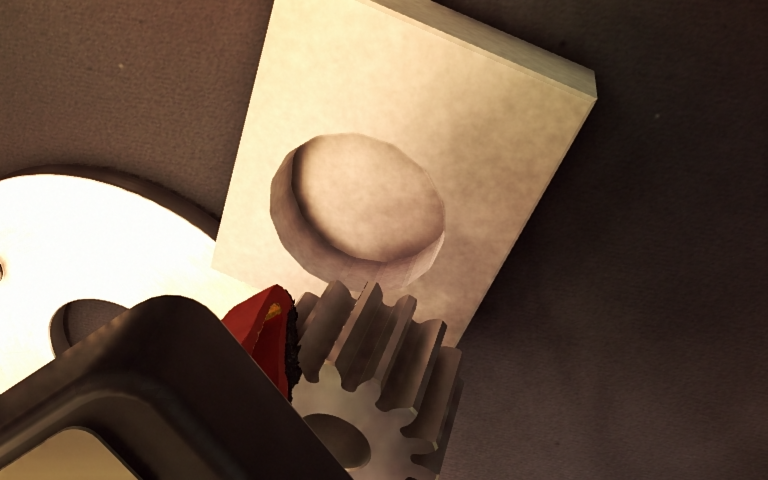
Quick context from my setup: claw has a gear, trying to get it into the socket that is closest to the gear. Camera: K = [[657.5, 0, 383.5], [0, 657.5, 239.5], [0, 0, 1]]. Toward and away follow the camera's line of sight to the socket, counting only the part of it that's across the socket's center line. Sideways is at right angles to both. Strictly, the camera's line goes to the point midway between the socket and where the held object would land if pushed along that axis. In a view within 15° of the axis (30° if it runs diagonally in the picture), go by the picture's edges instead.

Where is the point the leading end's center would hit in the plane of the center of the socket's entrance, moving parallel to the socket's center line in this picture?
(393, 299)
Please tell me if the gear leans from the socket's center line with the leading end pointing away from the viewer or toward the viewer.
toward
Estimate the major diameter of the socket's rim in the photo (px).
182
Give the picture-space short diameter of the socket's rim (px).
153
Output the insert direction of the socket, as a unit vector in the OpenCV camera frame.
[0.23, -0.50, 0.83]
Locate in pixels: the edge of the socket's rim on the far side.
(327, 283)
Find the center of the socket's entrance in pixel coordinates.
(354, 218)
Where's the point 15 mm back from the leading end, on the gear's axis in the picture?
(350, 404)
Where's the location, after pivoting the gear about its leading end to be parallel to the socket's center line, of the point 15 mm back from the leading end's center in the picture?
(354, 403)
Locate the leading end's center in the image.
(372, 356)
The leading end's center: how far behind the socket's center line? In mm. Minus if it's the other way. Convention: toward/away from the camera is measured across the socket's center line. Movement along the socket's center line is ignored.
17.2
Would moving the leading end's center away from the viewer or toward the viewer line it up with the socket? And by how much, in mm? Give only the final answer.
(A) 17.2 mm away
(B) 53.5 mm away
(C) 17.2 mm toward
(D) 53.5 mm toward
C
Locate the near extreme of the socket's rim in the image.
(386, 141)
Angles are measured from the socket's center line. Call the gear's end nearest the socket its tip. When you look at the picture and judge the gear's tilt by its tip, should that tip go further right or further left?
The tip should go further left.
